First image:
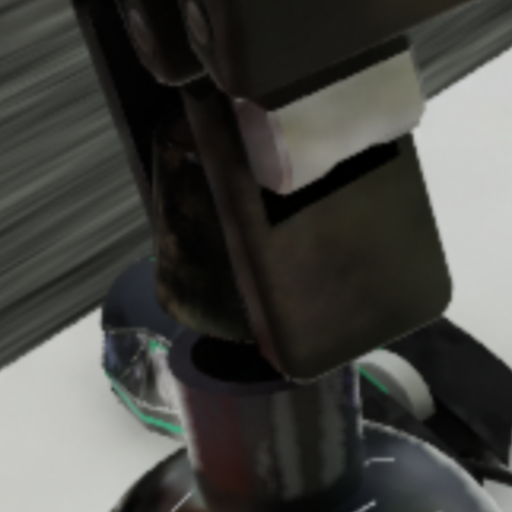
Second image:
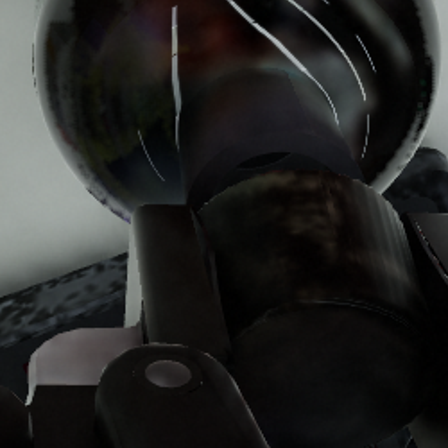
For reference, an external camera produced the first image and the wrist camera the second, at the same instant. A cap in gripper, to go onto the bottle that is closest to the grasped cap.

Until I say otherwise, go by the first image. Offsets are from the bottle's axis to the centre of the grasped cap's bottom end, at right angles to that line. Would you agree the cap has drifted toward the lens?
No
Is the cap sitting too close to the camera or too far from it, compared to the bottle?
Too far
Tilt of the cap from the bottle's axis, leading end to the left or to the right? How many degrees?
left, 8.3 deg
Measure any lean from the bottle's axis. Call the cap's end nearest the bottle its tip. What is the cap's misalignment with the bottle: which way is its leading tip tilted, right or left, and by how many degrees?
Left, 8.3 degrees
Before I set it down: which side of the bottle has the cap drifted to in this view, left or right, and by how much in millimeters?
Right, 2 millimeters
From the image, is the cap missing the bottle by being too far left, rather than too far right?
No
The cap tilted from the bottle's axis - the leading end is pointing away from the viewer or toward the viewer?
toward
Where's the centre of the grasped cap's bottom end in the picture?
[270, 295]
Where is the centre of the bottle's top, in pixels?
[261, 346]
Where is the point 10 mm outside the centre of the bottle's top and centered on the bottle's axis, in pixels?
[250, 270]
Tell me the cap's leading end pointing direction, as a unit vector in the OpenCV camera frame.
[-0.04, 0.92, 0.40]
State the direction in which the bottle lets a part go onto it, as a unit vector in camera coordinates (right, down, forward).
[0.09, 0.88, 0.47]
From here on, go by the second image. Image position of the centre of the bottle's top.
[276, 210]
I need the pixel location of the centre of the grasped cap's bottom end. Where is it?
[290, 253]
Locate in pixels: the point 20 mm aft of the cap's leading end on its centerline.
[316, 384]
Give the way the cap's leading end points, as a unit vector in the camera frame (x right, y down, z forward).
[-0.01, -0.59, 0.80]
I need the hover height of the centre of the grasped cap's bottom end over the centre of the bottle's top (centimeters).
0.5 cm
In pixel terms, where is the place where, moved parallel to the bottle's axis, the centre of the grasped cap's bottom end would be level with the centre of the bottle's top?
[283, 227]
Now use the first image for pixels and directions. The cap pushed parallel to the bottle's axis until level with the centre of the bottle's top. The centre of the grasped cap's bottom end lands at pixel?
[276, 336]
